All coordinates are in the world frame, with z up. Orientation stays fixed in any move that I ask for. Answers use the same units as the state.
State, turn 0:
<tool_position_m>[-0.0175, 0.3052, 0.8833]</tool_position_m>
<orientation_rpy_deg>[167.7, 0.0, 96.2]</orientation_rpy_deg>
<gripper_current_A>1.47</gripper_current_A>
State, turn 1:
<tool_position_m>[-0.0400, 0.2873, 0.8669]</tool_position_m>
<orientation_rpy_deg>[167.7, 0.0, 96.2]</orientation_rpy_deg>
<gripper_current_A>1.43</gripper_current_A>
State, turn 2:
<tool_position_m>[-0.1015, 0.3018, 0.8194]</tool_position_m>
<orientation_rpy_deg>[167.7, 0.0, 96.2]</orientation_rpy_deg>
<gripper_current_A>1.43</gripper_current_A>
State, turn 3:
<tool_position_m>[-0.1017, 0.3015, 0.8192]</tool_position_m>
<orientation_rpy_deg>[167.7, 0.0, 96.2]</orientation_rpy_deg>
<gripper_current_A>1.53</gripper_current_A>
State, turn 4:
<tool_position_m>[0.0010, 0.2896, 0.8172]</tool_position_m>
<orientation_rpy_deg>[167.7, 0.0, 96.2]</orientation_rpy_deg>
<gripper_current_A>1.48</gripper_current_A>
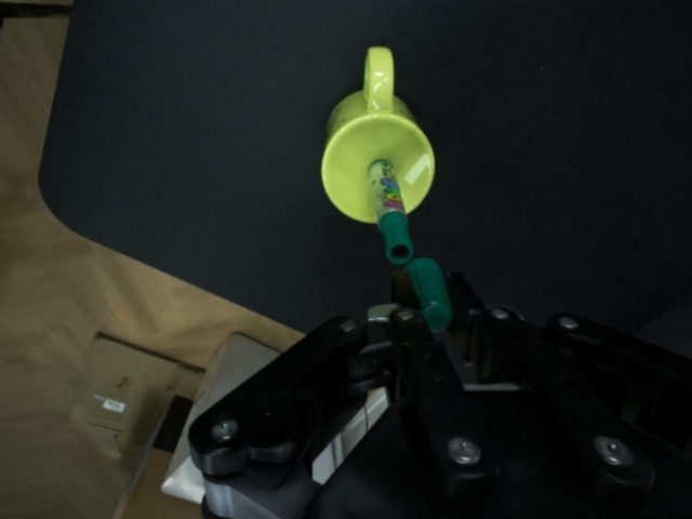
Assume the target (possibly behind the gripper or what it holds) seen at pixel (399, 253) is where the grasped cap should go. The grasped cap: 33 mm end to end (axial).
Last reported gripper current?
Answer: 1.48 A
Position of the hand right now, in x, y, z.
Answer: [0.0010, 0.2896, 0.8172]
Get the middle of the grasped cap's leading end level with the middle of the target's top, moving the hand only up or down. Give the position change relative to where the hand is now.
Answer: [0.0000, 0.0000, -0.0171]
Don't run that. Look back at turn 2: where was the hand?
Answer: [-0.1015, 0.3018, 0.8194]
